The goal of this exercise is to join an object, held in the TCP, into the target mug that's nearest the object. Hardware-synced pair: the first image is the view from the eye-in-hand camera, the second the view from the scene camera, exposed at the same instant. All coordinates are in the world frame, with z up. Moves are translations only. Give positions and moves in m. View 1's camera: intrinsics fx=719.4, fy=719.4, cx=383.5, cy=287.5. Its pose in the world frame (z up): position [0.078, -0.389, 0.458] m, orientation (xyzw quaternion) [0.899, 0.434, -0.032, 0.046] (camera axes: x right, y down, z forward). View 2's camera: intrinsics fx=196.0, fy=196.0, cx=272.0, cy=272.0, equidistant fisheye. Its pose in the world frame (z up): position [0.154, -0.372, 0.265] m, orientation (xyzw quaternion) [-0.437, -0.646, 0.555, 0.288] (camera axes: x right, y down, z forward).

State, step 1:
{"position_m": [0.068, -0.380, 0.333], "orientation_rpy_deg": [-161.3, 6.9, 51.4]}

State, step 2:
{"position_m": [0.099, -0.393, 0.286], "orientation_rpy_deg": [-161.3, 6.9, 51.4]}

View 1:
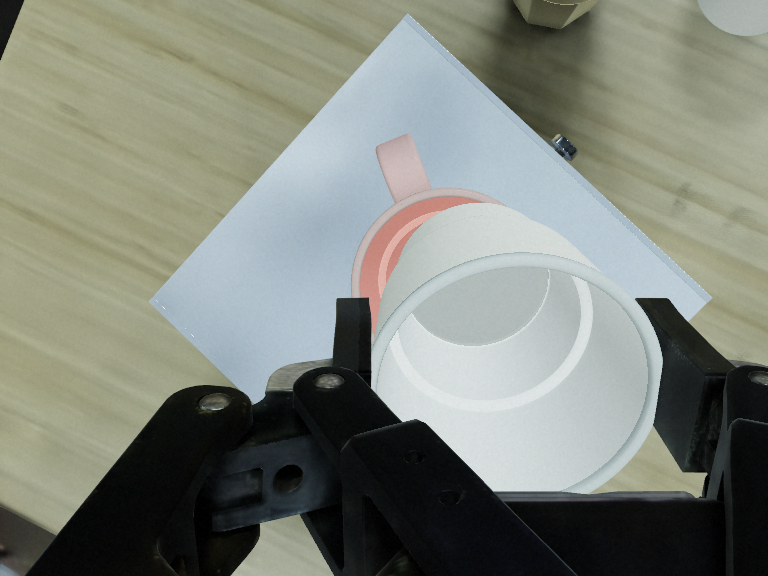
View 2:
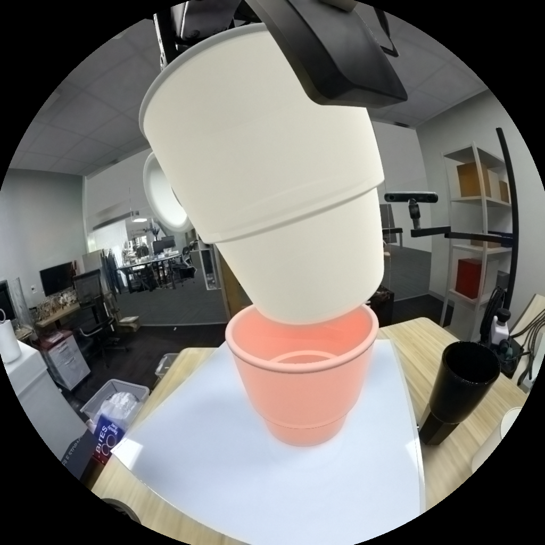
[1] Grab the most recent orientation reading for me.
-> [-161.3, 6.9, 51.4]

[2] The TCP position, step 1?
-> [0.068, -0.380, 0.333]

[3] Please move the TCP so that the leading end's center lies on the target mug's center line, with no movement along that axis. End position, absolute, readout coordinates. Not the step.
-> [0.096, -0.401, 0.286]
